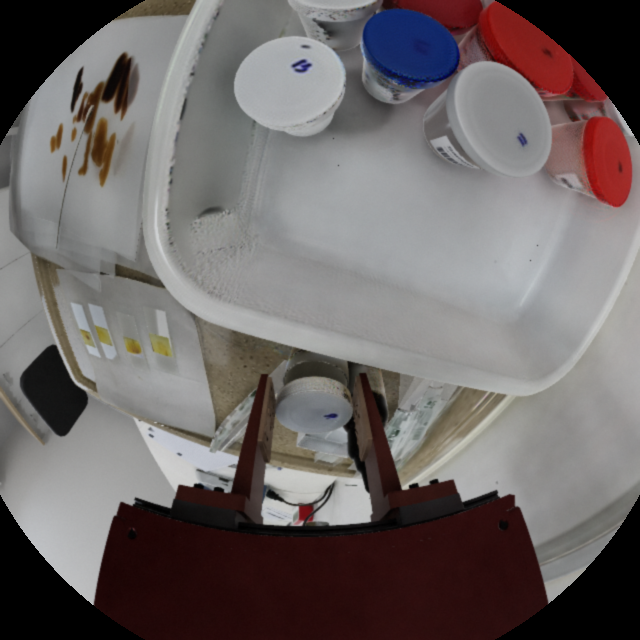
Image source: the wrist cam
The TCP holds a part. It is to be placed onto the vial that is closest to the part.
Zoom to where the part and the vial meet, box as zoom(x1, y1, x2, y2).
zoom(240, 330, 360, 450)
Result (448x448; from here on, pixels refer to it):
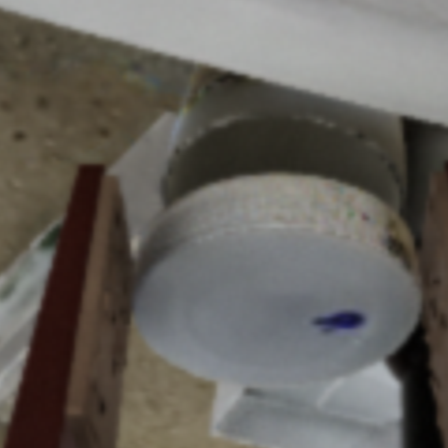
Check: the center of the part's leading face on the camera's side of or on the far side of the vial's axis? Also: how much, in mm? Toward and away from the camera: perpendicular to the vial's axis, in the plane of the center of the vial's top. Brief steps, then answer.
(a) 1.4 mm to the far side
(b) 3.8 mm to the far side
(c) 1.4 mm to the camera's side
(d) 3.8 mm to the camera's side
Leading end at [275, 267], vial at [283, 205]
Gap along the axis ≈ 9.7 mm
Pushed straight on, it lands at [280, 221]
Its miss has a component of 15.9 px away from the camera
Scale that way ≈ 4.23 px/mm
Offset = 15.9 / 4.23 = 3.8 mm
=> b
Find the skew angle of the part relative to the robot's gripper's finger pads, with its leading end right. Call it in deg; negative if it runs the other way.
0
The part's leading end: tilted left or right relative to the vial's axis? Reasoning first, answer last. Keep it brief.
Leading end at [275, 267]
10 mm back along its center line: [277, 320]
If it were straight, that would be at [270, 318]
The difference has a component of 6.5 px right
At about 6.9 px/mm, that's 6.5 / 6.9 = 0.9 mm
Its rear end leans asin(0.9 / 10) = 5° that way, so its leading end points left
=> Left
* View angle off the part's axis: 52°
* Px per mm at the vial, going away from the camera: 4.3
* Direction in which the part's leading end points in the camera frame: [-0.04, -0.56, 0.83]
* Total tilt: 6°
